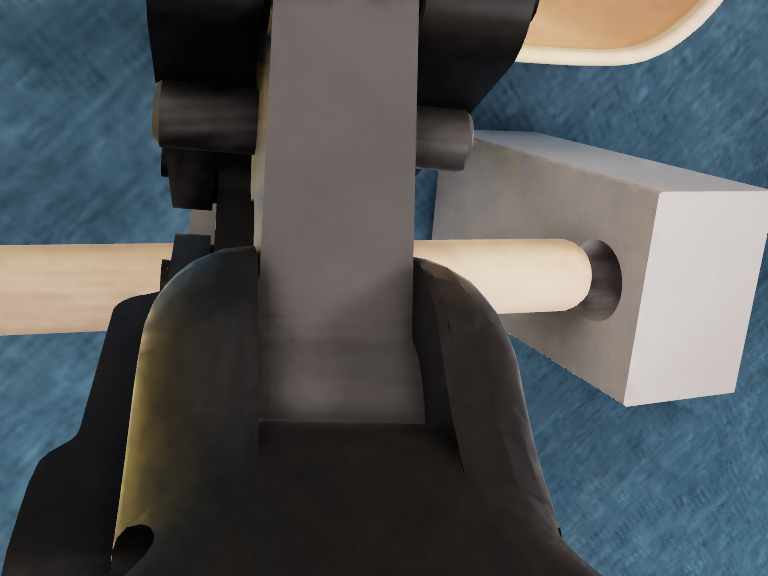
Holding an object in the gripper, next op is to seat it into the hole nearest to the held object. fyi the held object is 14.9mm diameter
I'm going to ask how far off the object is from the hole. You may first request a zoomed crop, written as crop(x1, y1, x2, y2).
crop(480, 180, 670, 370)
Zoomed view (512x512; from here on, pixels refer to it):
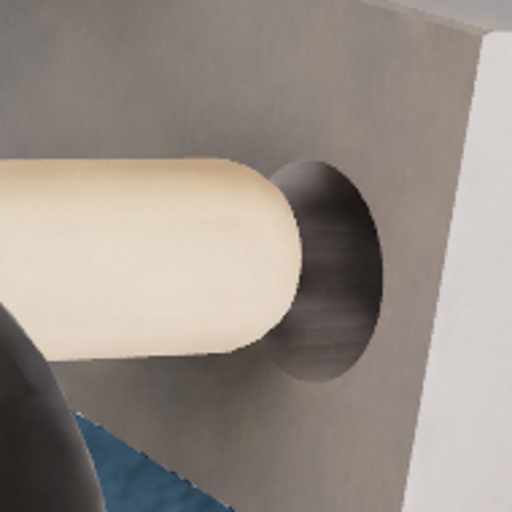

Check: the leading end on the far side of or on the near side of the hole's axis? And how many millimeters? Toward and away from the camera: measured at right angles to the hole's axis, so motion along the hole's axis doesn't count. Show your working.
Leading end at [270, 254], hole at [308, 271]
Gap along the axis ≈ 3.4 mm
Pushed straight in, it lands at [304, 252]
Its miss has a component of 3.1 px to the far side
Scale that way ≈ 8.1 px/mm
Offset = 3.1 / 8.1 = 0.4 mm
So: far side, 0.4 mm
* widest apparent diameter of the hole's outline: 222 px
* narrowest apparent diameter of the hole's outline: 141 px
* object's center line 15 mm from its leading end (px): [104, 258]
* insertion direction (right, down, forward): [0.91, -0.05, 0.42]
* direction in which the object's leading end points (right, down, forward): [0.92, -0.03, 0.39]
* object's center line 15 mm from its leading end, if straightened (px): [107, 262]
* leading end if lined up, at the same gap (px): [274, 273]
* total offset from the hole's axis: 1.6 mm
